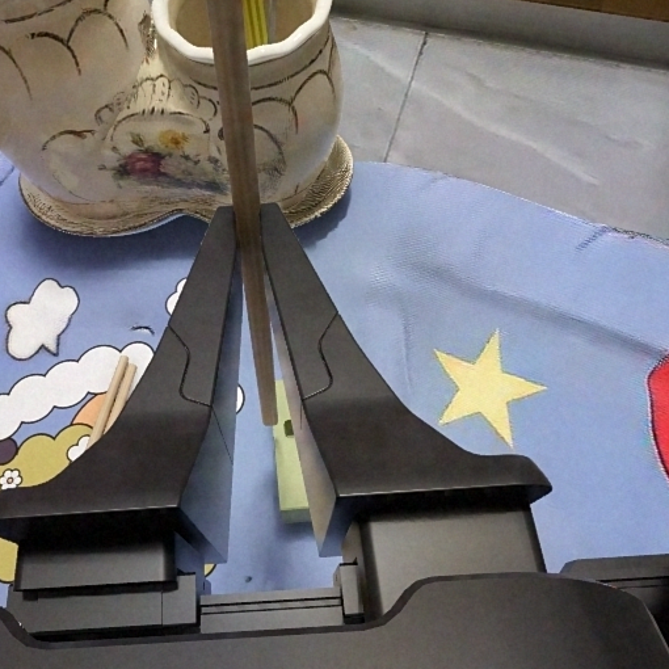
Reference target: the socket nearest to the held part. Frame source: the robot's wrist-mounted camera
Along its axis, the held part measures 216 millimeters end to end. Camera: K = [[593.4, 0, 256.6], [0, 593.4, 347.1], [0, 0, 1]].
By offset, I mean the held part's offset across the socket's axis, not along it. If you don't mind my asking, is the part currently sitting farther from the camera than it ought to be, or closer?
closer
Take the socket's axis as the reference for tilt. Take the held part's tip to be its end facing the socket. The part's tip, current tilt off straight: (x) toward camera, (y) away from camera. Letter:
x
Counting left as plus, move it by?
-9.1 mm
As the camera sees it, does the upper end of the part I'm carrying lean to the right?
Yes
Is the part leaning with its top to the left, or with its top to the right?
Top to the right
